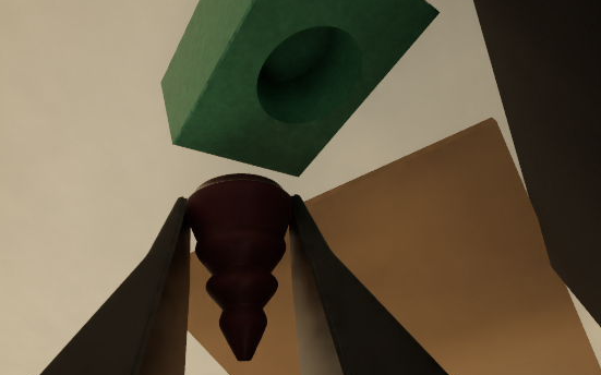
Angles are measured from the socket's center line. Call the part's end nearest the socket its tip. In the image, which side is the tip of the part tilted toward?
Right
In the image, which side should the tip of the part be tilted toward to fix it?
Left
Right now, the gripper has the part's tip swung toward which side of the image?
Right
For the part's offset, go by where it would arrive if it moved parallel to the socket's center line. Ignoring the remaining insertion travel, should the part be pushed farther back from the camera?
No.
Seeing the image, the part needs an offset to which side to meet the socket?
The right
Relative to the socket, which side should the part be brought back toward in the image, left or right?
Right
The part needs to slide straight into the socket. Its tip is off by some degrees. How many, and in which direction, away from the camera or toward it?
8 degrees, toward the camera.
